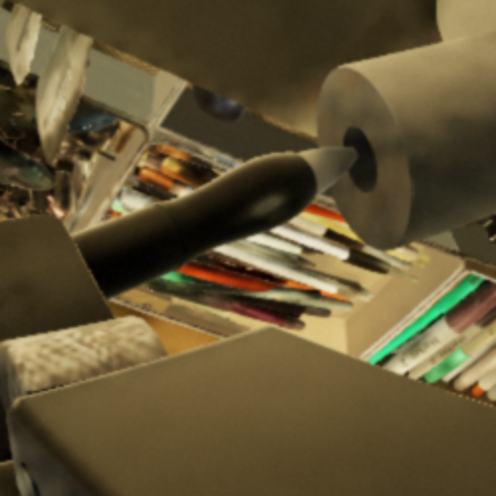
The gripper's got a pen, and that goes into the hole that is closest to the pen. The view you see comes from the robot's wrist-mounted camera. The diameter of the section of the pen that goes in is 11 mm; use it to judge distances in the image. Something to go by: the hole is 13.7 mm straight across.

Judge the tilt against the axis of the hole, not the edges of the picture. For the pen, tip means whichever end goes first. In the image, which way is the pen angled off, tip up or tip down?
Tip up
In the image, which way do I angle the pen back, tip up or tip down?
Tip down
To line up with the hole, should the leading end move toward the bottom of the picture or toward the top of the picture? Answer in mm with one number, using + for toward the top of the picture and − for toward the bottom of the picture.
-1.6
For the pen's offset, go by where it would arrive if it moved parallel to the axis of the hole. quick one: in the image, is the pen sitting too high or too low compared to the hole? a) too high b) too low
a
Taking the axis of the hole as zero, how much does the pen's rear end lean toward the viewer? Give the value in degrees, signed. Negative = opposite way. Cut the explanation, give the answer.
+19
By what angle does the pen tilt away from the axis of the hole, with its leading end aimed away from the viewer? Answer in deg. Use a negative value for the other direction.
+19
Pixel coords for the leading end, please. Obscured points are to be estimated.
[354, 153]
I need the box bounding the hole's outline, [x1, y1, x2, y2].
[343, 126, 377, 192]
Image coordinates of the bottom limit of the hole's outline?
[368, 193]
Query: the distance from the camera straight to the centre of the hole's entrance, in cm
16.8 cm
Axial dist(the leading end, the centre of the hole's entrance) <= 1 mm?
yes
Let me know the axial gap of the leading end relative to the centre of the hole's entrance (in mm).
0.6
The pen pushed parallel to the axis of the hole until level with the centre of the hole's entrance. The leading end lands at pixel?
[356, 152]
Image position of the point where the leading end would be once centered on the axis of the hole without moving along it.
[356, 160]
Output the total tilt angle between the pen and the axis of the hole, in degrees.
21
